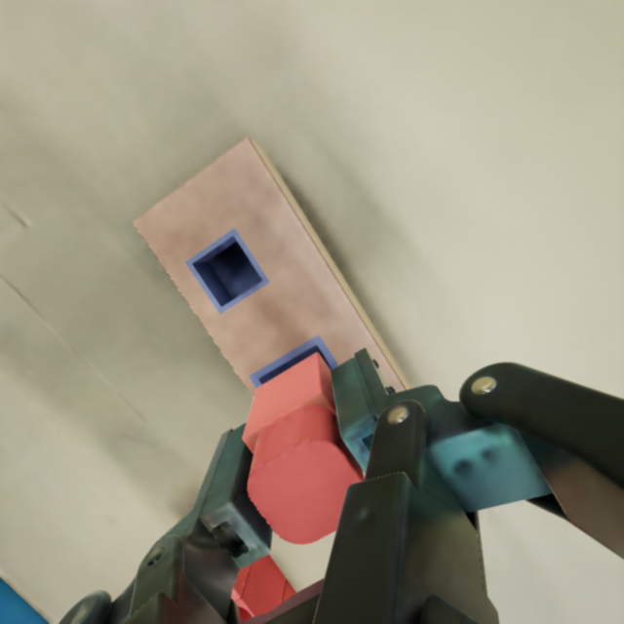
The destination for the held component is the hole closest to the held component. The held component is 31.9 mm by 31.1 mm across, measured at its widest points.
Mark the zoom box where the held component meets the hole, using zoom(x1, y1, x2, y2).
zoom(170, 250, 410, 490)
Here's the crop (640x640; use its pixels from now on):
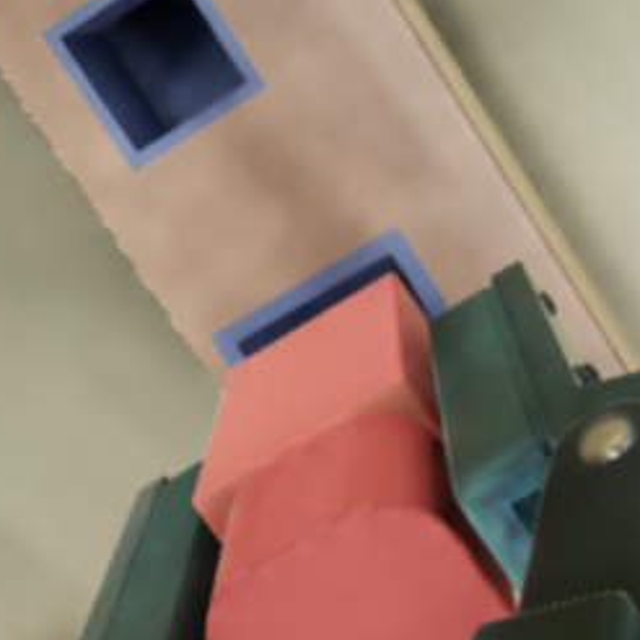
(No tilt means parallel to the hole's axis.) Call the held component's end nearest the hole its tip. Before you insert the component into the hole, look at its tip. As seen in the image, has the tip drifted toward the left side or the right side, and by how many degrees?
The left side, 7 degrees
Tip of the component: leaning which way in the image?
Left
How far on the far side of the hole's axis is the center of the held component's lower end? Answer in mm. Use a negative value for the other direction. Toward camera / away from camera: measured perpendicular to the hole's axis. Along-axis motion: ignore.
-1.9
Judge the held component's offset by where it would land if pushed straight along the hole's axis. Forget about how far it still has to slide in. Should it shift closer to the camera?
No
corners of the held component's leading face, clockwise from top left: (227, 369), (393, 269), (496, 427), (335, 520)
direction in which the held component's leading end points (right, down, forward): [-0.02, -0.22, 0.98]
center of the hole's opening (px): (363, 376)
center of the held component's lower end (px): (363, 398)
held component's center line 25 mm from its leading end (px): (364, 480)
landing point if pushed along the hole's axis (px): (371, 368)
